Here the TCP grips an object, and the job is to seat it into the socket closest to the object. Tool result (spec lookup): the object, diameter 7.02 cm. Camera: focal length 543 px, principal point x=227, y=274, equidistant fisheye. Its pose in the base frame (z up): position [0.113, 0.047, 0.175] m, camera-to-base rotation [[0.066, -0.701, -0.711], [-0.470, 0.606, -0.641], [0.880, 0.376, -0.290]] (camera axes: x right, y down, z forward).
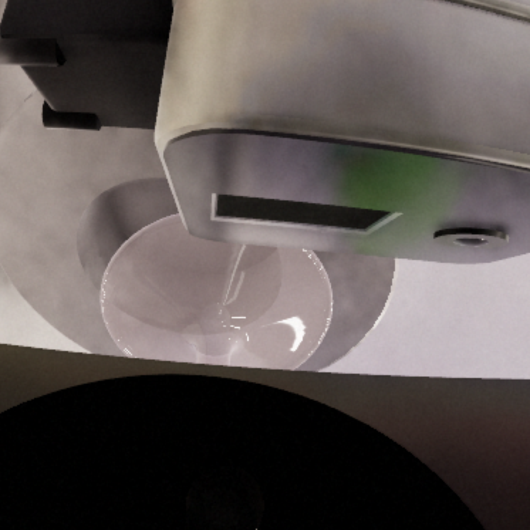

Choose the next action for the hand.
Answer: Tilt the object's tail end 6° left and 9° away from the camera, pivoting on its leading end. Shift the object 16.0 mm left and 7.6 mm away from the camera. Then slide it straight in.
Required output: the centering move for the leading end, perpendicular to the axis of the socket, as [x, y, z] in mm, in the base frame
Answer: [-4.7, 5.4, -16.2]
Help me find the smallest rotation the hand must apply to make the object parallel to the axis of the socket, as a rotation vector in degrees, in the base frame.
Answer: [-8, -3, 8]
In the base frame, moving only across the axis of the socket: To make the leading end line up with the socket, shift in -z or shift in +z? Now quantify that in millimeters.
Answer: -z, 16.2 mm
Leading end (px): x=216, y=307
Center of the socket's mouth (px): x=175, y=266
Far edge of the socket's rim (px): x=160, y=328
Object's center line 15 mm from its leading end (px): x=214, y=342
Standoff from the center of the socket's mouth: 19.0 mm
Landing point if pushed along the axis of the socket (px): x=226, y=264
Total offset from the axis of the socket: 17.7 mm
